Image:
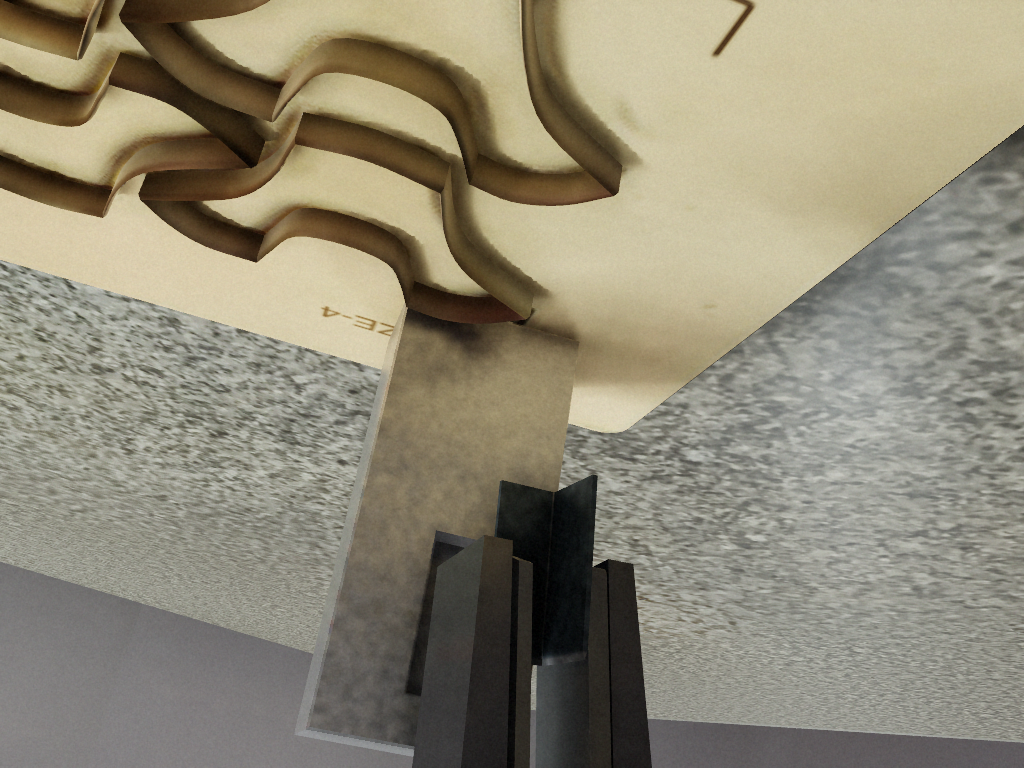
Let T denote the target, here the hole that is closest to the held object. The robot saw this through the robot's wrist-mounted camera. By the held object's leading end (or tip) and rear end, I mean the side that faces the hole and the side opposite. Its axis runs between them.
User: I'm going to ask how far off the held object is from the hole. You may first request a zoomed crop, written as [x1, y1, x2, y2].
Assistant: [250, 348, 670, 768]
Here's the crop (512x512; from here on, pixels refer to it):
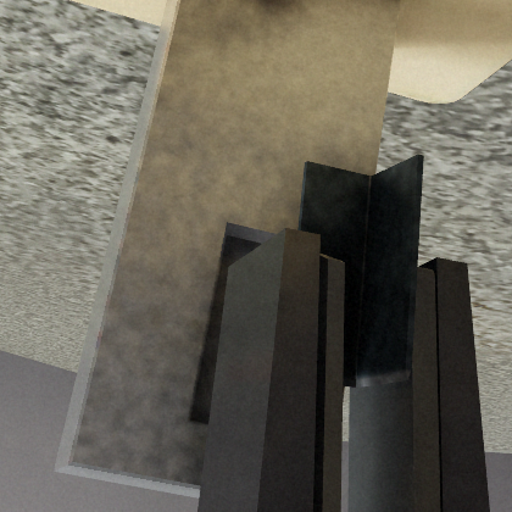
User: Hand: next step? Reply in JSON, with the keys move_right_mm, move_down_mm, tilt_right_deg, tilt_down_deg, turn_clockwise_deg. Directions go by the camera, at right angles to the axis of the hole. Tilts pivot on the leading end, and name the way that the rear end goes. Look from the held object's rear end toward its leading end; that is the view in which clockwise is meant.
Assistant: {"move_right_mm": -1.1, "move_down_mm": 1.2, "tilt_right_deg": -9, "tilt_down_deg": -1, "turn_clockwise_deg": 4}
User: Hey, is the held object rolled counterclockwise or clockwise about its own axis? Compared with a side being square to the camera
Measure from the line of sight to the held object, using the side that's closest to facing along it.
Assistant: clockwise
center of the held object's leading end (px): (330, 272)
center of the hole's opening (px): (251, 327)
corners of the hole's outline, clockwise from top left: (226, 222), (309, 241), (276, 438), (187, 420)
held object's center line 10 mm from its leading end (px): (371, 258)
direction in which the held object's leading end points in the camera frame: [-0.44, 0.32, 0.84]
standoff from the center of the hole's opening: 34.9 mm
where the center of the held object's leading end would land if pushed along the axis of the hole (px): (258, 318)
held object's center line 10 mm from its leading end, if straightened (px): (357, 255)
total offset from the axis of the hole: 1.6 mm
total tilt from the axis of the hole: 10°
